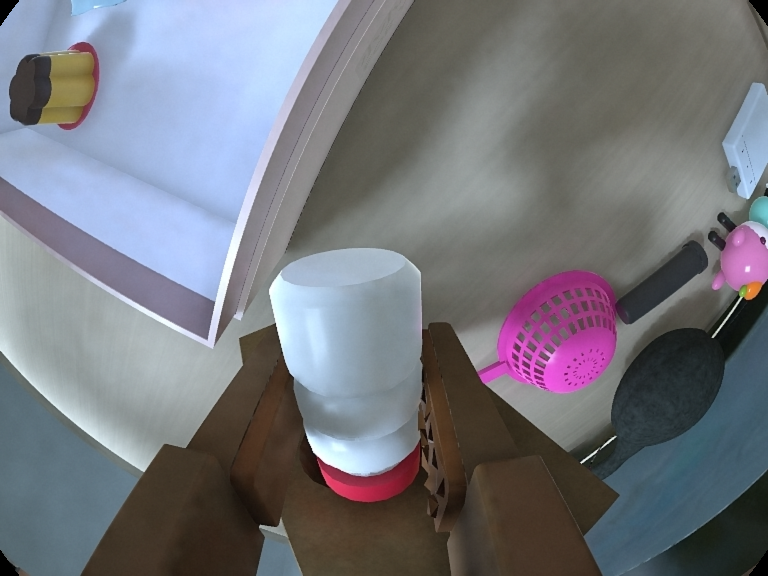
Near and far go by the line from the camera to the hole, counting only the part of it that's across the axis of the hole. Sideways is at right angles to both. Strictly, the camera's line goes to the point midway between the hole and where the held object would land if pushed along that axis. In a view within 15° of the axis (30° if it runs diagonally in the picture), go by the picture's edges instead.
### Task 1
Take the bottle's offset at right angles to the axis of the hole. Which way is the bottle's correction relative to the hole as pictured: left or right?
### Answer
Left

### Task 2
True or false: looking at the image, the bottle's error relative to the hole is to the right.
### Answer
True

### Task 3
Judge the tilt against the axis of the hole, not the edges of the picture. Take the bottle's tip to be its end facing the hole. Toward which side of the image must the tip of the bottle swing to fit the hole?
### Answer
Right

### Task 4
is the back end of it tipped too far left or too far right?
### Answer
right

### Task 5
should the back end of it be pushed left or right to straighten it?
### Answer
left

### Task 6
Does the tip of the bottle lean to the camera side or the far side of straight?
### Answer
It leans to the camera side, by 4°.

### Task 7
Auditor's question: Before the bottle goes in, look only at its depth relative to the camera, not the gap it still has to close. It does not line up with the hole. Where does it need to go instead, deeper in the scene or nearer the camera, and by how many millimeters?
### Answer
Deeper in the scene, 10 mm

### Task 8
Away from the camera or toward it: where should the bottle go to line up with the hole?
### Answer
Away from it
